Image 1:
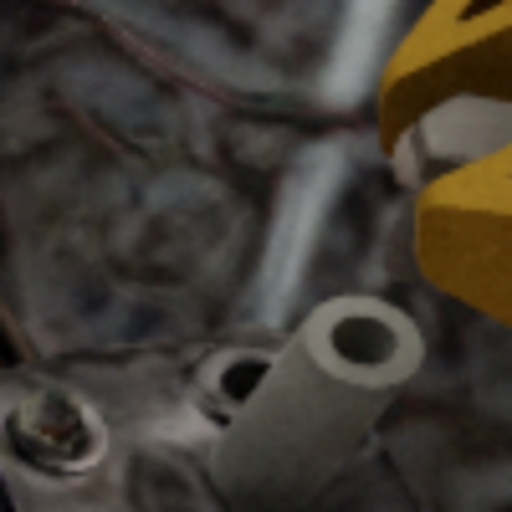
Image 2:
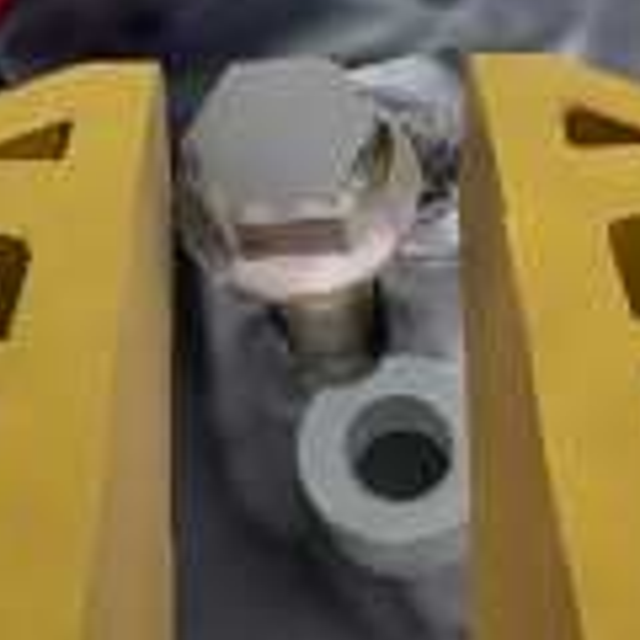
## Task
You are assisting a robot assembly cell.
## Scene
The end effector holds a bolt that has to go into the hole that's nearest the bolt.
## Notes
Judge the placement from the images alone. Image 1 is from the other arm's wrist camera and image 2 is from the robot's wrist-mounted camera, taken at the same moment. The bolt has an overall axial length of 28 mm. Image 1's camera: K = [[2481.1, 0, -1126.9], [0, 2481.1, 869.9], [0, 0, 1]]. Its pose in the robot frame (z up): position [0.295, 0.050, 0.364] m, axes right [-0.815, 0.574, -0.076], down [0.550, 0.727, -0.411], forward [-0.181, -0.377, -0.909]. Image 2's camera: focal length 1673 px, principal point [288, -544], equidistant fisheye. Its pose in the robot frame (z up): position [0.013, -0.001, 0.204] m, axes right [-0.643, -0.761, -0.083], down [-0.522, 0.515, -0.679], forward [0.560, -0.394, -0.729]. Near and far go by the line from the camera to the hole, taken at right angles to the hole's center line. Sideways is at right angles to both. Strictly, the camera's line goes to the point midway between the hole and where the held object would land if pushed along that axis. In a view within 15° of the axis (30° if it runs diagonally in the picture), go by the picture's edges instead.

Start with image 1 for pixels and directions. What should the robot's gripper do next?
Swing the bolt's tail end 8° right and 9° to the far side, pivoting on its lower end. Shift the bolt 1.1 mm right and 5.0 mm to the far side. Then guide it straight in.
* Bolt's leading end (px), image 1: [411, 264]
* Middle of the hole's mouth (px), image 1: [363, 340]
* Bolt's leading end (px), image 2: [337, 346]
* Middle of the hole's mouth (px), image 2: [398, 448]
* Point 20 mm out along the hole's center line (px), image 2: [391, 402]
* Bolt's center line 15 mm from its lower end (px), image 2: [312, 245]
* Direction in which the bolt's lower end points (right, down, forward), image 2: [0.12, 0.81, 0.58]
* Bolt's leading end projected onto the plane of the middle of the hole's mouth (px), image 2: [352, 401]
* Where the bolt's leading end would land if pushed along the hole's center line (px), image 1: [337, 360]
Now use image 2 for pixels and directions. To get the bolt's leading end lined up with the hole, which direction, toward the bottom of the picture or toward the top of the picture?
Down
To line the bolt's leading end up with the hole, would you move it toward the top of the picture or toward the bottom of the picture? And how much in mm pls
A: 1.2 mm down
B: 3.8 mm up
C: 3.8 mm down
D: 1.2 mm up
C
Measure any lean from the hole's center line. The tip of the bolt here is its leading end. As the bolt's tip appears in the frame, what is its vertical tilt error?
Tip tilted down
